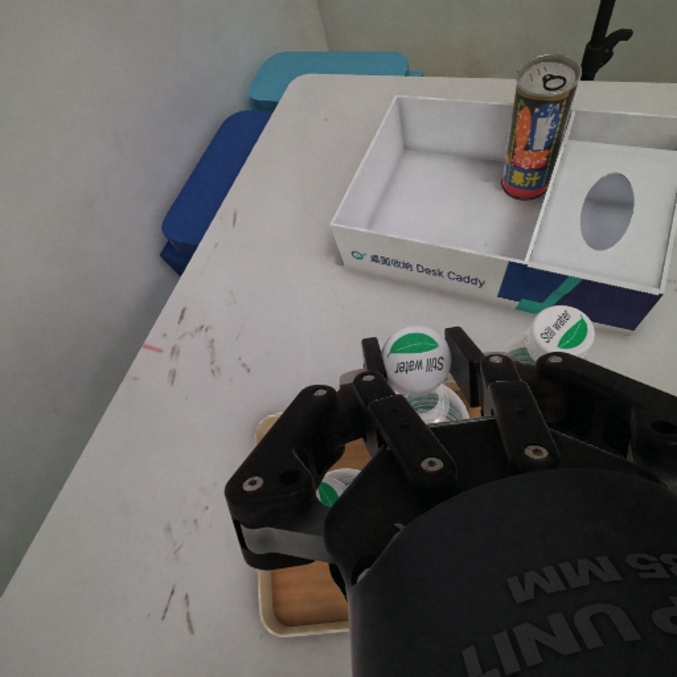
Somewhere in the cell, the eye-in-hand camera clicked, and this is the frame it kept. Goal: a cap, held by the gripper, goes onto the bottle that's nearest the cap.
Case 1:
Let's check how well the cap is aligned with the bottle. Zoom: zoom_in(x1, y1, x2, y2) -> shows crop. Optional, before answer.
zoom_in(360, 300, 510, 450)
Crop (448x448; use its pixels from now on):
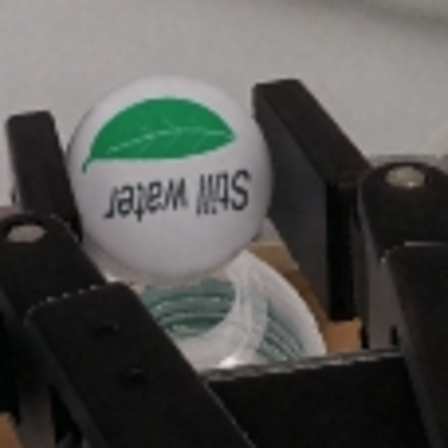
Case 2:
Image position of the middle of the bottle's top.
(177, 281)
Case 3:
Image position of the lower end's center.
(158, 189)
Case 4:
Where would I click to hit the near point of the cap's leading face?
(174, 289)
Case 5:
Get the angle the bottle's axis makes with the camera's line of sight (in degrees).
18 degrees
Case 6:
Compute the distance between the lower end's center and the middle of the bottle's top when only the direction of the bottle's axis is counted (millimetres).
35 mm
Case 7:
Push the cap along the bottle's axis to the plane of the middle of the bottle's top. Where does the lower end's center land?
(171, 259)
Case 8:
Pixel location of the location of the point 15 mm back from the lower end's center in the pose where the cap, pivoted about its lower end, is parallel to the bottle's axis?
(151, 152)
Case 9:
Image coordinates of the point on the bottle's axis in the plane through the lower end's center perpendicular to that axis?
(165, 213)
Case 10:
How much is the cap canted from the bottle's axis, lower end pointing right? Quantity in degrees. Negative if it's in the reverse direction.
-8
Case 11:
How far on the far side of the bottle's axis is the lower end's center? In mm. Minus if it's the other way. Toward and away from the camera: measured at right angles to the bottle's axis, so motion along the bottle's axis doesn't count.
4
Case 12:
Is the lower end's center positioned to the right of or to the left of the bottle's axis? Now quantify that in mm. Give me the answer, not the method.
0 mm
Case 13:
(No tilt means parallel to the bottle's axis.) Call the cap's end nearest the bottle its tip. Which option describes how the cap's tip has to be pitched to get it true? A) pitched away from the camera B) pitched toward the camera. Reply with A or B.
B
